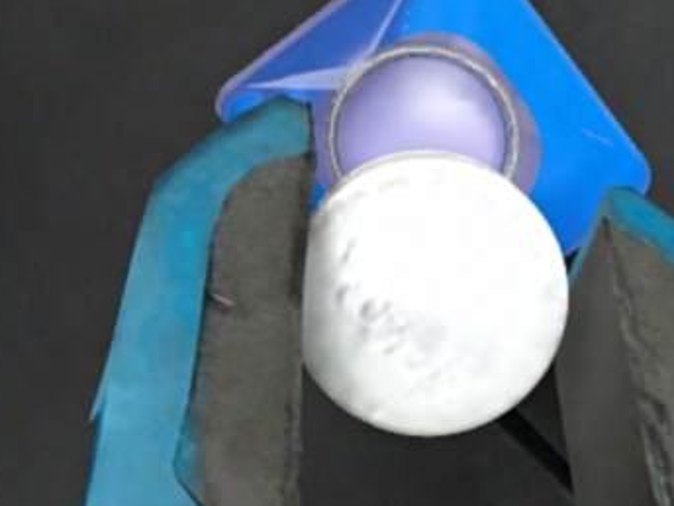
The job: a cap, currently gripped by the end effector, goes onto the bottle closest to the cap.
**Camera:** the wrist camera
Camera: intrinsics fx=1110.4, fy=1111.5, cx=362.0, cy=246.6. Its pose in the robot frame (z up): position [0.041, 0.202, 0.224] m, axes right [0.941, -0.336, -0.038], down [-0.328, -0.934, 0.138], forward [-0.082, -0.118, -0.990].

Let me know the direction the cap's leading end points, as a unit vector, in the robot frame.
[-0.02, -0.04, -1.00]
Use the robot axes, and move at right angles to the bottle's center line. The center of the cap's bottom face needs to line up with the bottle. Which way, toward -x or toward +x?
+x
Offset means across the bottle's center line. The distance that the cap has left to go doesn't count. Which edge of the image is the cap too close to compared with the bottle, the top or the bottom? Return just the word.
bottom
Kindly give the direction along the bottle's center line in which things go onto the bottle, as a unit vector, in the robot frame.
[0.00, 0.00, -1.00]
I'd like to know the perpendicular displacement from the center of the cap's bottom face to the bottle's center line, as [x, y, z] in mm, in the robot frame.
[7.3, 19.5, 0.0]
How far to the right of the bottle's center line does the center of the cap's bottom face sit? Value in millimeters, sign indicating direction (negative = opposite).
0
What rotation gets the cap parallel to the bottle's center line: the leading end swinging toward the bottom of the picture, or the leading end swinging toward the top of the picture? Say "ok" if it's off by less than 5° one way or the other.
ok
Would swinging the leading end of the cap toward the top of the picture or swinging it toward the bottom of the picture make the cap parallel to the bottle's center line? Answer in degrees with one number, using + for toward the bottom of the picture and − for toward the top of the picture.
-2
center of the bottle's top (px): [423, 141]
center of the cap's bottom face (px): [422, 278]
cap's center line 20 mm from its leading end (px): [425, 297]
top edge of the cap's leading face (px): [423, 149]
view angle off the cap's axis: 7°
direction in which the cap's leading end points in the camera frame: [0.03, -0.10, 0.99]
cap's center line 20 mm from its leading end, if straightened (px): [424, 302]
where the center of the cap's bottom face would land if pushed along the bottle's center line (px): [420, 259]
